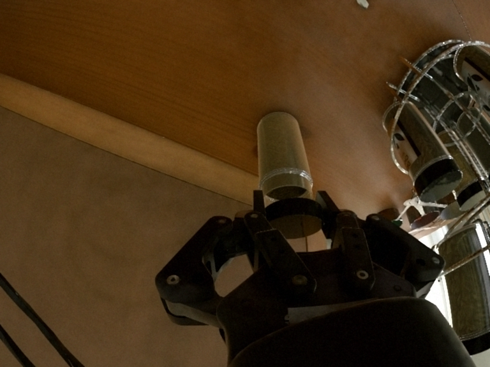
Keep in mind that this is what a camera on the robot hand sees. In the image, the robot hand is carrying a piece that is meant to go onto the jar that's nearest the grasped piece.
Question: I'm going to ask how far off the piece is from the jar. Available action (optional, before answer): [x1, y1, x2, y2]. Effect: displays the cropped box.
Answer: [230, 140, 350, 260]
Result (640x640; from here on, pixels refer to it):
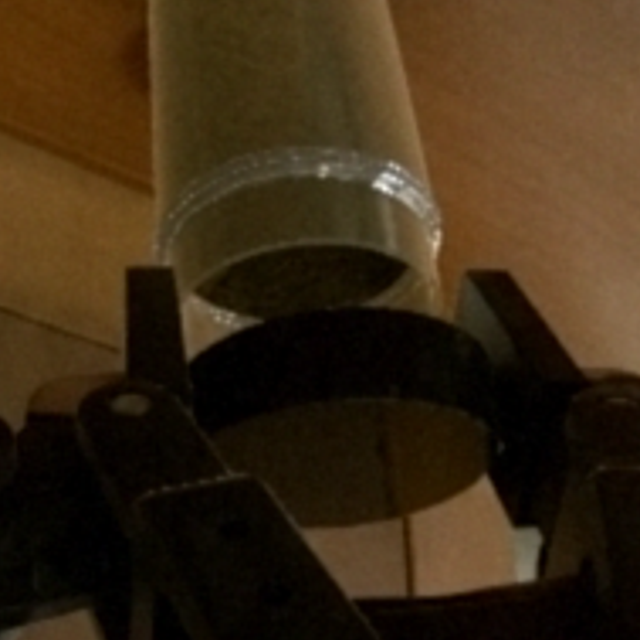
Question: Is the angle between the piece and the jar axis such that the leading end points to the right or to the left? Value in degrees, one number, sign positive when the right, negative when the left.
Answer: 1
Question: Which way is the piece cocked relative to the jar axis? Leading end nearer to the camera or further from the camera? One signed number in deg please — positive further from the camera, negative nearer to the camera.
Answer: -2
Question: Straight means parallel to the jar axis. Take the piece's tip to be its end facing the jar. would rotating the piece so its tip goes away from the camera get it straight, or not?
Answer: yes
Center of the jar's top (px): (306, 322)
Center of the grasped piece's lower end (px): (331, 390)
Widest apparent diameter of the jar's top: 276 px
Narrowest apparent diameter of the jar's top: 151 px
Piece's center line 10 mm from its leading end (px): (337, 456)
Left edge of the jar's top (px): (168, 338)
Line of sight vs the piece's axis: 63 degrees
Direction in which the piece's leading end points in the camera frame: [0.02, -0.81, 0.58]
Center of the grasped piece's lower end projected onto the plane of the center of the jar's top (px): (323, 321)
